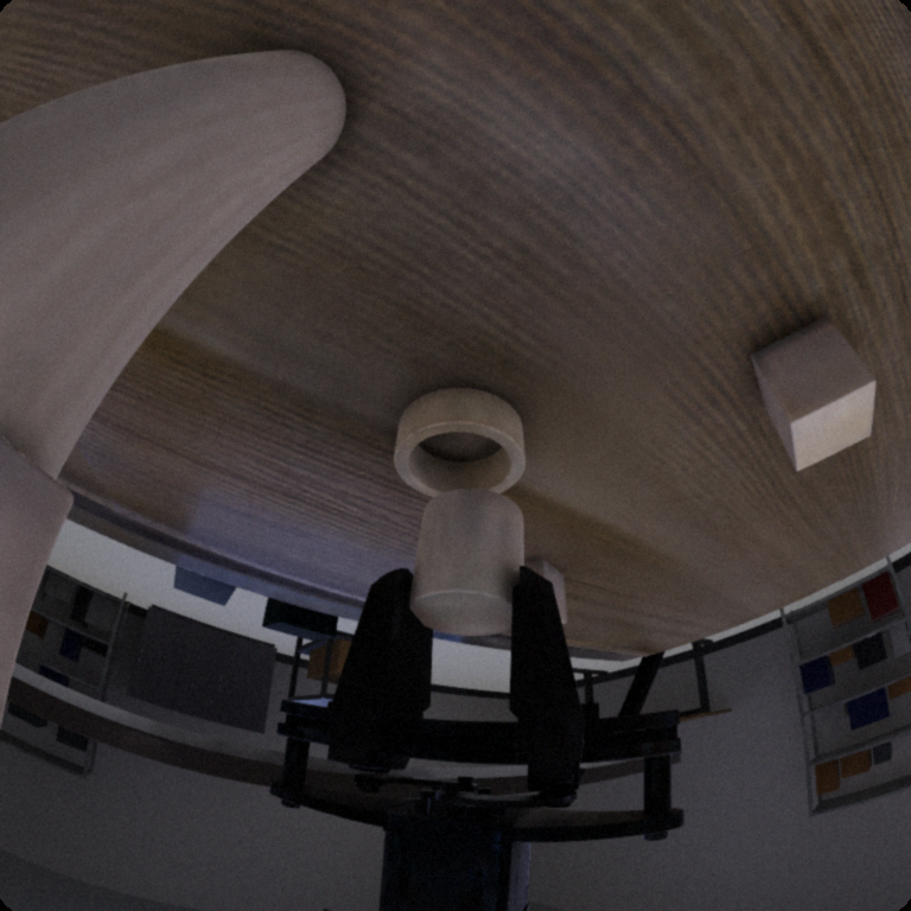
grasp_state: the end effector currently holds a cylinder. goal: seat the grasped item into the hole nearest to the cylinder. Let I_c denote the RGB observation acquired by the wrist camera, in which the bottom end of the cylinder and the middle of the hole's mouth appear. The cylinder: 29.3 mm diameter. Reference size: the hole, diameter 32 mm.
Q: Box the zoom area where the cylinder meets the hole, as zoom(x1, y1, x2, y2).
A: zoom(340, 390, 630, 680)
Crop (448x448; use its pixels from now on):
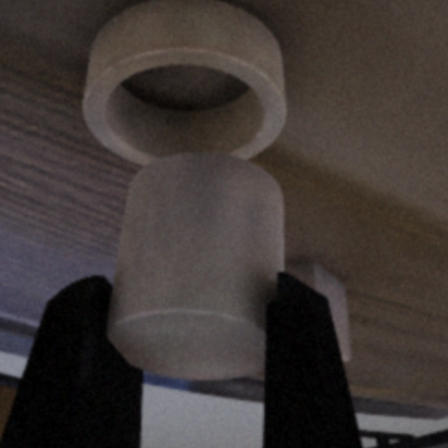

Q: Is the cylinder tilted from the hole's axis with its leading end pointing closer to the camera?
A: No

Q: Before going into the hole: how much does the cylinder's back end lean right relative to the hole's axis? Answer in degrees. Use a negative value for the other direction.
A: -3

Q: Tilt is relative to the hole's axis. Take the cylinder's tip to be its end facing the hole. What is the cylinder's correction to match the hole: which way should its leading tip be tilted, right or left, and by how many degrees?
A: Left, 3 degrees
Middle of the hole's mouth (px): (184, 119)
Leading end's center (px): (205, 200)
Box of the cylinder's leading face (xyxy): [129, 150, 283, 241]
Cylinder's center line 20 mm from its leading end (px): (198, 293)
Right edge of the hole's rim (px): (264, 120)
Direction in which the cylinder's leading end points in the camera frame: [0.09, -0.72, 0.69]
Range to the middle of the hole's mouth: 13.9 cm
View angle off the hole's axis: 53°
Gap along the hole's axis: 19 mm
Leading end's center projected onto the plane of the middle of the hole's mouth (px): (206, 119)
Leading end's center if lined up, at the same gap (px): (181, 199)
